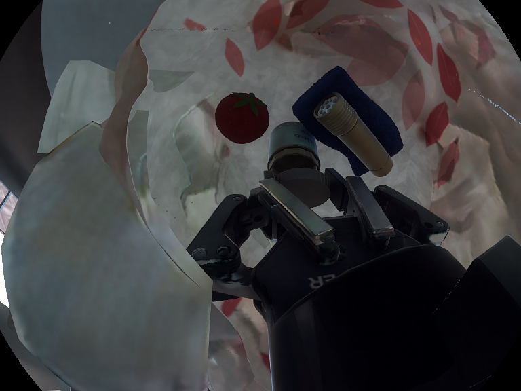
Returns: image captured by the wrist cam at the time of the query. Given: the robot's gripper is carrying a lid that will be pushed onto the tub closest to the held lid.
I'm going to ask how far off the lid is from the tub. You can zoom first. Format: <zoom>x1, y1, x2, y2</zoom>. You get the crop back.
<zoom>250, 120, 350, 220</zoom>
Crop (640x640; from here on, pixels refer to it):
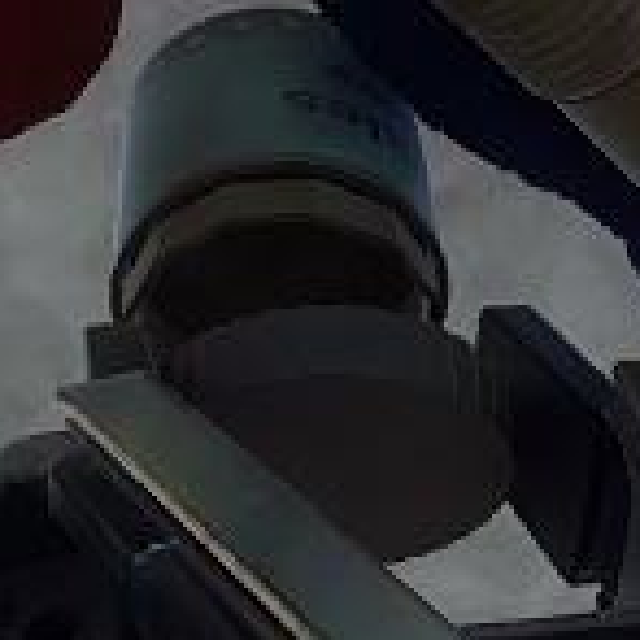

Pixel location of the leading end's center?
(323, 420)

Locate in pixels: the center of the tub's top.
(282, 341)

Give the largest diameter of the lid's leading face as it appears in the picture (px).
372 px

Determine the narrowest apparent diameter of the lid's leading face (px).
207 px

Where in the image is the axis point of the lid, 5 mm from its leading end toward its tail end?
(324, 453)

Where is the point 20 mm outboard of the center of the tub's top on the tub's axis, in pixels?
(288, 453)

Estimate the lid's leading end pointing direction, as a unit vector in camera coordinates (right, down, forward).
[0.08, -0.86, 0.50]

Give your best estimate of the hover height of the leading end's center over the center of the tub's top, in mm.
9.1 mm

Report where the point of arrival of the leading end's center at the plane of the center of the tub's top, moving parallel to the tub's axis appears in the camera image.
(320, 371)

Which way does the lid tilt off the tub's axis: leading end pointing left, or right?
right

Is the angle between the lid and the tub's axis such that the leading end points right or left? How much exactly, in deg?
right, 1.7 degrees

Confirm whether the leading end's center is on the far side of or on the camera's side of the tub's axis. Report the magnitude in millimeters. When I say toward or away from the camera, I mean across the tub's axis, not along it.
far side, 6.0 mm

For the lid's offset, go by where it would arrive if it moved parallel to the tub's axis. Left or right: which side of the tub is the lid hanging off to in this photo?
right

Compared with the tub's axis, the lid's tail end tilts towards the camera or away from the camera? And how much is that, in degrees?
away, 10.2 degrees

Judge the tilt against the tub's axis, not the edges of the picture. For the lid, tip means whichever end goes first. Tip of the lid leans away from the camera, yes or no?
No
